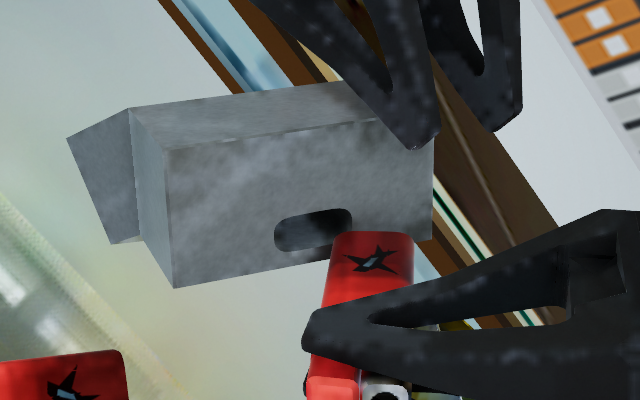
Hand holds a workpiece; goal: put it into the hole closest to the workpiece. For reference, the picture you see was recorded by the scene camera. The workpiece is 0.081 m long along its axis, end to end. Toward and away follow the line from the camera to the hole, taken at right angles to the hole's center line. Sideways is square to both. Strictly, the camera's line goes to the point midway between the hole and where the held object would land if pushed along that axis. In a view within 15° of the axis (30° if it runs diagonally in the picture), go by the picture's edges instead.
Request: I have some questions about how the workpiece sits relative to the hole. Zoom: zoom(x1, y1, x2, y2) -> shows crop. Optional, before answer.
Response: zoom(170, 70, 500, 400)
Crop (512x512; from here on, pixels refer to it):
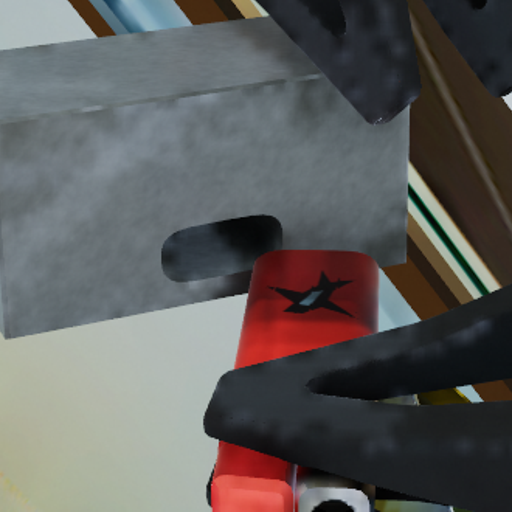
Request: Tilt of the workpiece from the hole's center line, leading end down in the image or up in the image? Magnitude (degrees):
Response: up, 21°
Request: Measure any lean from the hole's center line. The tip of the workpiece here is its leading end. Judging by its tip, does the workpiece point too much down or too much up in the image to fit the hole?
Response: up
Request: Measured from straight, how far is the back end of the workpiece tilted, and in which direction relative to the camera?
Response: 19°, toward the camera
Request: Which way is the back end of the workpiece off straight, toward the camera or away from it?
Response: Toward the camera, by 19°.
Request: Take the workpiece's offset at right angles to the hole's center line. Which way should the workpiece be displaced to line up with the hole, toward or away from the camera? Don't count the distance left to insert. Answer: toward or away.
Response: toward
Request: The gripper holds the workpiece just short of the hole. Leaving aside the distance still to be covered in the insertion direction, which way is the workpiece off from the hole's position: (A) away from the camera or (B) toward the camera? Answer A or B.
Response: A
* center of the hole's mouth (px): (222, 248)
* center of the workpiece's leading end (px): (316, 271)
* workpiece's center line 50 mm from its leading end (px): (302, 404)
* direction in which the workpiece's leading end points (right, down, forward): [0.09, -0.38, 0.92]
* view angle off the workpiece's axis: 25°
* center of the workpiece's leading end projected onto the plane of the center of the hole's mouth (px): (305, 261)
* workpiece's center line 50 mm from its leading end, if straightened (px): (449, 389)
